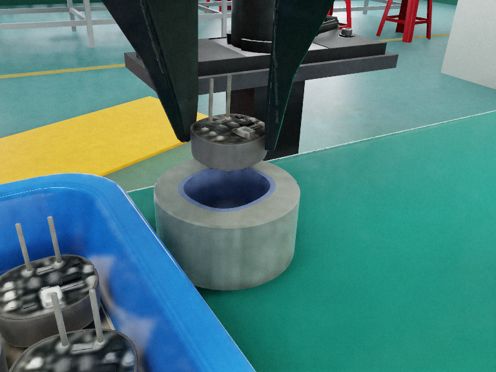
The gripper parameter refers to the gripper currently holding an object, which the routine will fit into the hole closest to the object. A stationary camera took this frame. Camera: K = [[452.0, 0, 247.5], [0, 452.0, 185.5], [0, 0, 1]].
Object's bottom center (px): [229, 154]
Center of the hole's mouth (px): [227, 185]
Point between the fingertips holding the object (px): [225, 148]
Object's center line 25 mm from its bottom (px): [233, 86]
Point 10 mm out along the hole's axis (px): [227, 159]
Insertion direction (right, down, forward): [-0.03, 0.87, 0.48]
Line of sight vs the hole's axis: 61 degrees
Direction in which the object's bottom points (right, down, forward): [-0.07, 0.86, 0.50]
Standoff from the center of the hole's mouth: 6.1 mm
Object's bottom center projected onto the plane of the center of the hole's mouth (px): [229, 169]
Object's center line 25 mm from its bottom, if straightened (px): [230, 86]

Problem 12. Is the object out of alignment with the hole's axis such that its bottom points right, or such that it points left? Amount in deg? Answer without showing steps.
Left, 2 degrees

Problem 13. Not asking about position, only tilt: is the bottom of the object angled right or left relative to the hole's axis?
Left

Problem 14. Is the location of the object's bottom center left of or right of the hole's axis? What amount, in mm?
Right, 0.5 mm

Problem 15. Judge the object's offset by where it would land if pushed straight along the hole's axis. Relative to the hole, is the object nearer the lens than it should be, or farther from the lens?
Farther

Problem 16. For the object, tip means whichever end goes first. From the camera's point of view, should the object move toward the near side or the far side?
Toward the near side.
